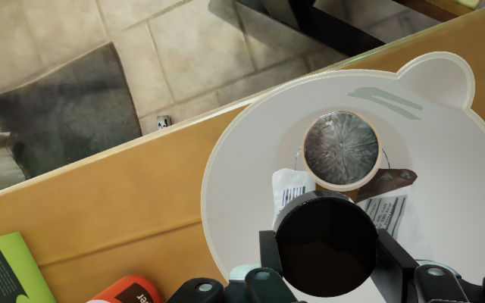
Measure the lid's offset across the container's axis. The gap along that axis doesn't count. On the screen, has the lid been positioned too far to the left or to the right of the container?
It has been positioned too far to the left.
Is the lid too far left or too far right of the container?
left
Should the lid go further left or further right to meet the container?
right
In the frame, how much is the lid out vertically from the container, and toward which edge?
35.6 mm, toward the bottom edge
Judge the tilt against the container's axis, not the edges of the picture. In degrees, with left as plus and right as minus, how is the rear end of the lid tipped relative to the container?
-14°
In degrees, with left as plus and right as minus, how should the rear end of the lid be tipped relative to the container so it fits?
+14°
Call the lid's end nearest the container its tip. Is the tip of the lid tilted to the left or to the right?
The tip is tilted to the left.
